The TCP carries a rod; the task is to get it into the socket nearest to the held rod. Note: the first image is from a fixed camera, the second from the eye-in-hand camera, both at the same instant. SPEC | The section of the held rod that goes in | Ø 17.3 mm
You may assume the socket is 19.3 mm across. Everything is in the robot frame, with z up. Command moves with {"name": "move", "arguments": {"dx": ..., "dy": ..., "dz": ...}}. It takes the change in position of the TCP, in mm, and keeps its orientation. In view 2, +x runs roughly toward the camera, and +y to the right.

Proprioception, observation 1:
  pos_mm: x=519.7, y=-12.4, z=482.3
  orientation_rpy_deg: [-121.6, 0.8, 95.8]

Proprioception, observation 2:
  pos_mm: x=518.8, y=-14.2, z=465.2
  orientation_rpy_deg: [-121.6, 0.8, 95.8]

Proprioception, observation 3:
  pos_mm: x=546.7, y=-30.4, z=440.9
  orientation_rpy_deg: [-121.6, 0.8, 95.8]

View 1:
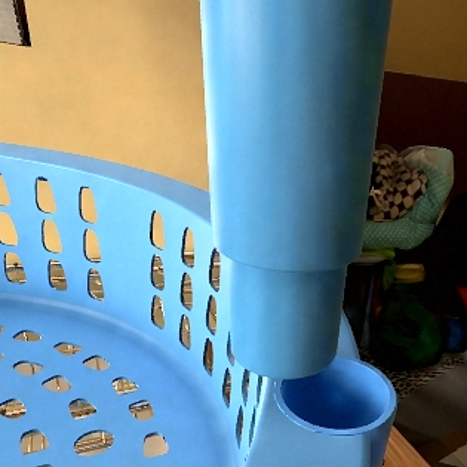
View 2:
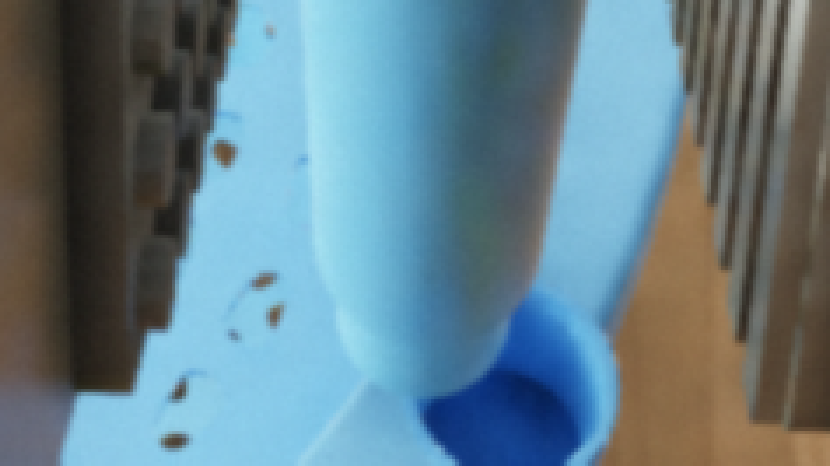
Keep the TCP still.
{"name": "move", "arguments": {"dx": 0.0, "dy": 0.0, "dz": 0.0}}
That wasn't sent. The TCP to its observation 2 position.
{"name": "move", "arguments": {"dx": -27.9, "dy": 16.2, "dz": 24.3}}
